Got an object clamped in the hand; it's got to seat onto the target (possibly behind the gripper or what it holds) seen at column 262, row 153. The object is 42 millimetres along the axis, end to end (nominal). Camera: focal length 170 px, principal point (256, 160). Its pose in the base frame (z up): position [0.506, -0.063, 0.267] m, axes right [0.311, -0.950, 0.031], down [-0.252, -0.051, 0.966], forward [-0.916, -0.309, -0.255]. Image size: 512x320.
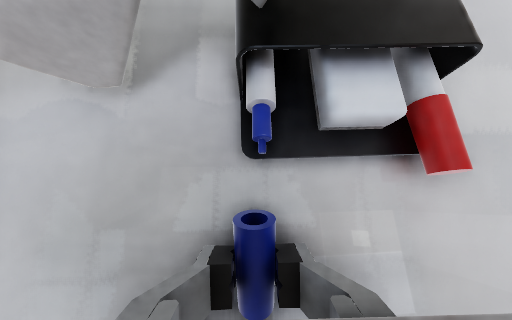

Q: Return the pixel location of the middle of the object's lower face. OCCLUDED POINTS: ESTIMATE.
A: (254, 218)

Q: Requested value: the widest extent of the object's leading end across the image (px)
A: 43

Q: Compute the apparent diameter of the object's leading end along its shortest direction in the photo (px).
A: 20

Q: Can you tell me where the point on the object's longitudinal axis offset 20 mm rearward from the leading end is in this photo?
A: (255, 259)

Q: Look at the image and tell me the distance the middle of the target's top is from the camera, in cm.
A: 9.3 cm

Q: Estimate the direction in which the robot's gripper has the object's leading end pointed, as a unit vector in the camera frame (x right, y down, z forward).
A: [-0.02, -0.99, -0.13]

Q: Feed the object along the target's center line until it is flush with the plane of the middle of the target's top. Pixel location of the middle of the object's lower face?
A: (252, 147)

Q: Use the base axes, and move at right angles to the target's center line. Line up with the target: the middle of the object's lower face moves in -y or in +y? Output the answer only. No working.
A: -y

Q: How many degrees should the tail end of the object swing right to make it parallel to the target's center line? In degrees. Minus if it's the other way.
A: 1.0

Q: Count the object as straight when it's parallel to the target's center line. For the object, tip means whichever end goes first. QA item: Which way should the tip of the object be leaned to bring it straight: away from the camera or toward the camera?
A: The tip should be leaned 22.2° away from the camera.

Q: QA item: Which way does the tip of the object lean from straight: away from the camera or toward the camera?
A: The tip leans 22.2° toward the camera.

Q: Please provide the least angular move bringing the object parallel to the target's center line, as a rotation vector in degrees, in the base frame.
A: [-6, 21, 0]

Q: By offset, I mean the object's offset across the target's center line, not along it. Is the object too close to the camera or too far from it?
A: Too close

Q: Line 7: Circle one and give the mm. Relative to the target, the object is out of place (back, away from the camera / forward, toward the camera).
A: Forward, toward the camera, 10 mm
